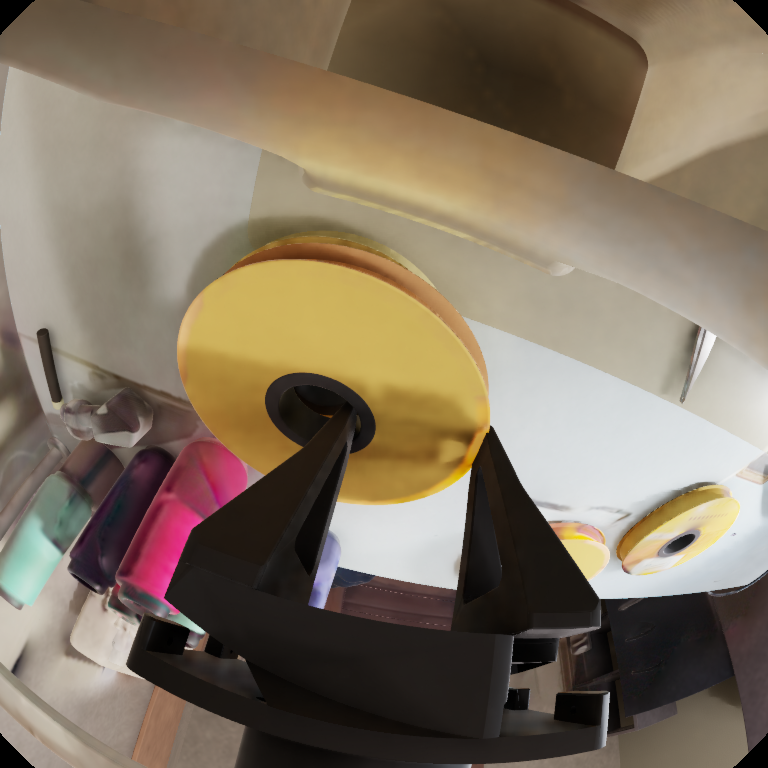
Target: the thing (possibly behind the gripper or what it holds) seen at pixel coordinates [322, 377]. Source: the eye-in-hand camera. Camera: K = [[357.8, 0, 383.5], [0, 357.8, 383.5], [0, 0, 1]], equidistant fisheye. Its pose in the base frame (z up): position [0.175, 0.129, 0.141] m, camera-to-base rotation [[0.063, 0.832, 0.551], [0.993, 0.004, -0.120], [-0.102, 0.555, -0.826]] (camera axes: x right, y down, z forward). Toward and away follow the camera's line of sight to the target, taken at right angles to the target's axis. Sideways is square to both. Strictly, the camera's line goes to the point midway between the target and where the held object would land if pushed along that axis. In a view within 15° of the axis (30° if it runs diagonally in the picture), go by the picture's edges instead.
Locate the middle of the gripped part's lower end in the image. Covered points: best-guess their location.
[330, 390]
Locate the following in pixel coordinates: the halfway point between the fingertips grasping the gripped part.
[418, 422]
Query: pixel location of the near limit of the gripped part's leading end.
[391, 258]
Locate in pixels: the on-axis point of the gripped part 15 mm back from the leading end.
[319, 418]
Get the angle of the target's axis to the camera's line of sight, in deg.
36°
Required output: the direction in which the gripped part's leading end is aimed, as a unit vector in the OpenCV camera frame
[0.18, -0.65, 0.74]
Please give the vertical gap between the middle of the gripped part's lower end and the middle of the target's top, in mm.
14.0 mm
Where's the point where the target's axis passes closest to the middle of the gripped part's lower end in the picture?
[314, 396]
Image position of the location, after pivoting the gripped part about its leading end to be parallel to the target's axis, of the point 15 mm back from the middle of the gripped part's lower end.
[321, 414]
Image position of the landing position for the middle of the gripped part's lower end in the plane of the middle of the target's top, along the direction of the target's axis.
[337, 372]
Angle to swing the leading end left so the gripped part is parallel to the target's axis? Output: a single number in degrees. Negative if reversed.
1
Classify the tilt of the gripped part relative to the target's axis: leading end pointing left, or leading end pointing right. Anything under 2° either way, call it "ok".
ok
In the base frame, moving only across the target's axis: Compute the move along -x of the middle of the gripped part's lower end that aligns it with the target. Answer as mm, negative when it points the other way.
-2.6
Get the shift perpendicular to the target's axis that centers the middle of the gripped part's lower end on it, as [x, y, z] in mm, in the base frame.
[2.6, -7.4, 0.0]
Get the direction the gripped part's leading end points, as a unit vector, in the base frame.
[-0.12, 0.09, -0.99]
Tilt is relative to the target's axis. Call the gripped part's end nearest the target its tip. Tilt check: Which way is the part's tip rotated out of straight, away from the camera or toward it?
The tip is rotated 8° toward the camera.
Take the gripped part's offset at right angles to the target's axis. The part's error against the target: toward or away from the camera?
Toward
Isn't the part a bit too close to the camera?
Yes
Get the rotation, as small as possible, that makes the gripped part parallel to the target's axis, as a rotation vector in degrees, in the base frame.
[-5, -7, 0]
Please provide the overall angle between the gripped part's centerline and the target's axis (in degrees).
8°
